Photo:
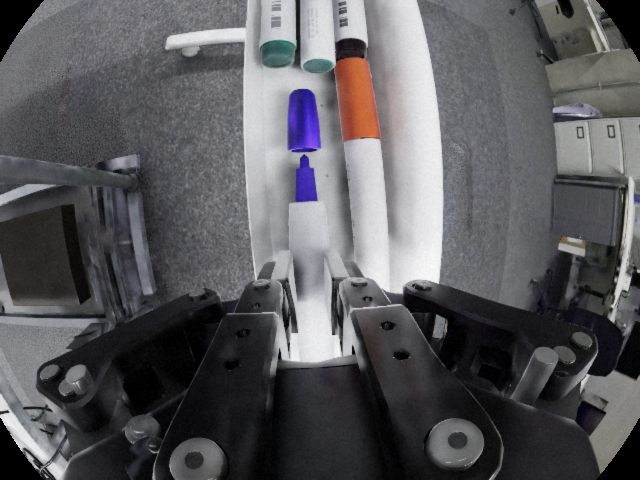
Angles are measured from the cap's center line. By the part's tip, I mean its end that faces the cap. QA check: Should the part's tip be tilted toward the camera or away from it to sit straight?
The tip should be tilted 6° toward the camera.
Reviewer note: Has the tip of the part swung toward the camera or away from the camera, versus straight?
The tip has swung 6° away from the camera.
